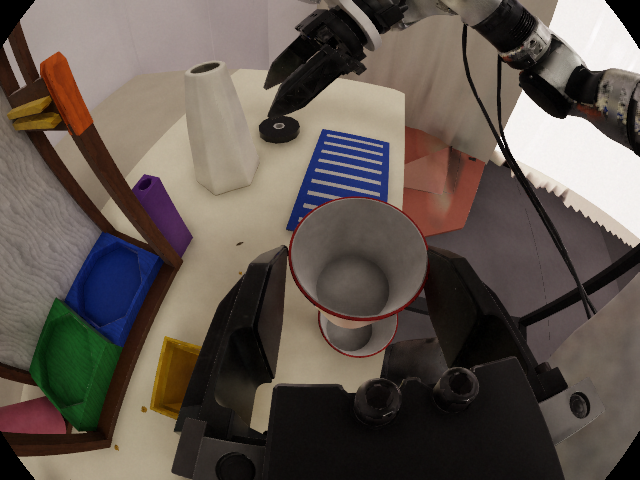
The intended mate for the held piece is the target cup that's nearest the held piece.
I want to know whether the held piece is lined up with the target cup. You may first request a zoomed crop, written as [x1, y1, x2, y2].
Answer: [230, 170, 440, 380]
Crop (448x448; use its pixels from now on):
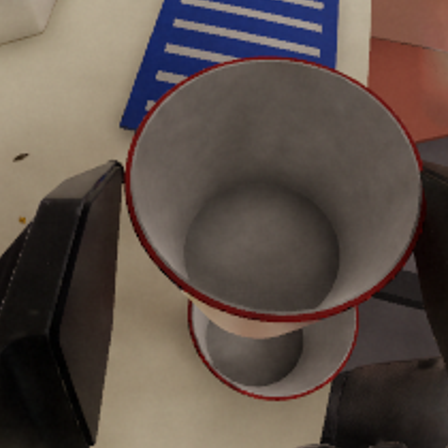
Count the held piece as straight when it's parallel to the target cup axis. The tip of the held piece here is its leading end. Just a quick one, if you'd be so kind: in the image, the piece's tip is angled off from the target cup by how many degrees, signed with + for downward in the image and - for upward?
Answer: +2°
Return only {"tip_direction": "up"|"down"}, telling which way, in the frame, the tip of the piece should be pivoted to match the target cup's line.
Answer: {"tip_direction": "up"}
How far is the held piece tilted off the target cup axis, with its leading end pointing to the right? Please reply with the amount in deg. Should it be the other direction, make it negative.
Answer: 6
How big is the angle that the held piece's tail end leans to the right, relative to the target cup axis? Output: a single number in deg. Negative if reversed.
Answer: -6
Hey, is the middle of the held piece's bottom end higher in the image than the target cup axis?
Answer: Yes
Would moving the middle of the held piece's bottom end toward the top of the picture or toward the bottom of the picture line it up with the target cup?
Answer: Down
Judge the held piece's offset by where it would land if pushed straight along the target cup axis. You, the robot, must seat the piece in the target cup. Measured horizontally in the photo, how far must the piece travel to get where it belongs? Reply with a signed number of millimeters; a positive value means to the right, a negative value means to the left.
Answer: +10.8 mm
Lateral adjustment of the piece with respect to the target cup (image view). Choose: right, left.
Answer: Right
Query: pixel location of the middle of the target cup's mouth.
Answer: (276, 313)
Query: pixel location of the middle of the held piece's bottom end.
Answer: (258, 271)
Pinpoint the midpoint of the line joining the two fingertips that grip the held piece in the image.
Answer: (272, 163)
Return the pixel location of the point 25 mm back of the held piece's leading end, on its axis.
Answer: (267, 230)
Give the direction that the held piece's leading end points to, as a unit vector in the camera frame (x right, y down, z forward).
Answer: [0.03, 0.55, 0.84]
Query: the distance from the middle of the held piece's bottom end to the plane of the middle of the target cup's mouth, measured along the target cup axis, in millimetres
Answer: 29.9 mm
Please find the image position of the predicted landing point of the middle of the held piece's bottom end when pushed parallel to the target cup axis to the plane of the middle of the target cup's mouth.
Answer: (240, 303)
